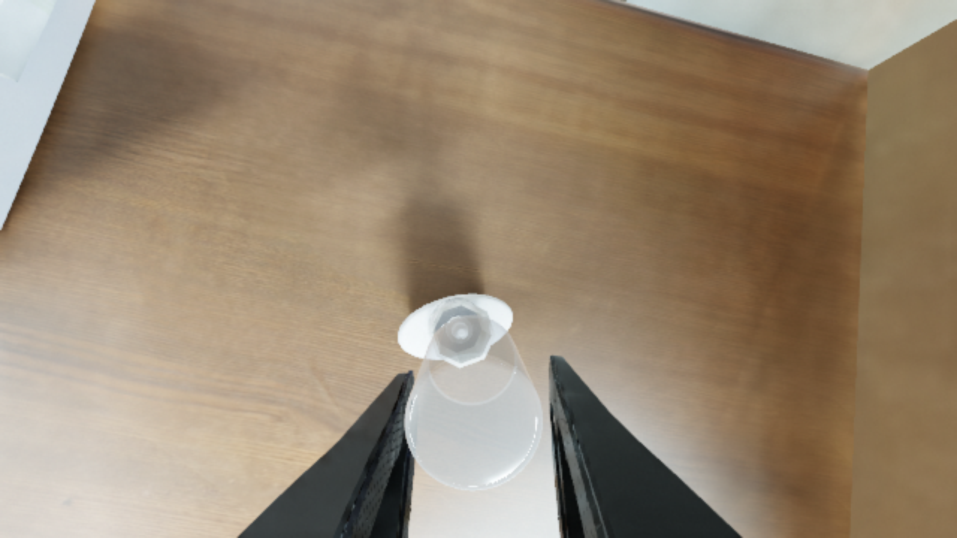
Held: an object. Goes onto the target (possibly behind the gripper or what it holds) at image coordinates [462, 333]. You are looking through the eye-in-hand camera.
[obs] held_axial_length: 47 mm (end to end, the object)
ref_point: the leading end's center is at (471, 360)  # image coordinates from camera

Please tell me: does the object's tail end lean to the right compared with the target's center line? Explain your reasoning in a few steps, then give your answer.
Leading end at (471, 360)
30 mm back along its center line: (472, 394)
If it were straight, that would be at (482, 377)
The difference has a component of 9.0 px to the left
At about 3.84 px/mm, that's 9.0 / 3.84 = 2.3 mm
Its tail end leans asin(2.3 / 30) = 4° that way, so its leading end points to the right
Answer: no

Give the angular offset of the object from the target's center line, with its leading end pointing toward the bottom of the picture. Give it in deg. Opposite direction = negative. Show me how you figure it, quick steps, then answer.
Leading end at (471, 360)
30 mm back along its center line: (472, 394)
If it were straight, that would be at (482, 377)
The difference has a component of 16.6 px toward the bottom of the picture
At about 3.97 px/mm, that's 16.6 / 3.97 = 4.2 mm
Its tail end leans asin(4.2 / 30) = 8° that way, so its leading end points toward the top of the picture
Answer: -8

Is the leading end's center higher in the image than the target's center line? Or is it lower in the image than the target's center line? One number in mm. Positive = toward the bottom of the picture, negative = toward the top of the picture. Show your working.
Leading end at (471, 360), target at (462, 333)
Gap along the axis ≈ 15.6 mm
Pushed straight on, it lands at (468, 354)
Its miss has a component of 20.8 px toward the bottom of the picture
Scale that way ≈ 2.6 px/mm
Offset = 20.8 / 2.6 = 8.0 mm
Answer: 8.0

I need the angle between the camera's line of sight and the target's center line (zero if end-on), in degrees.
6°

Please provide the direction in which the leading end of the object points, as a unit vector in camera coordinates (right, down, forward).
[-0.03, -0.03, 1.00]

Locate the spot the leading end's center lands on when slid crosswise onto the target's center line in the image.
(465, 337)
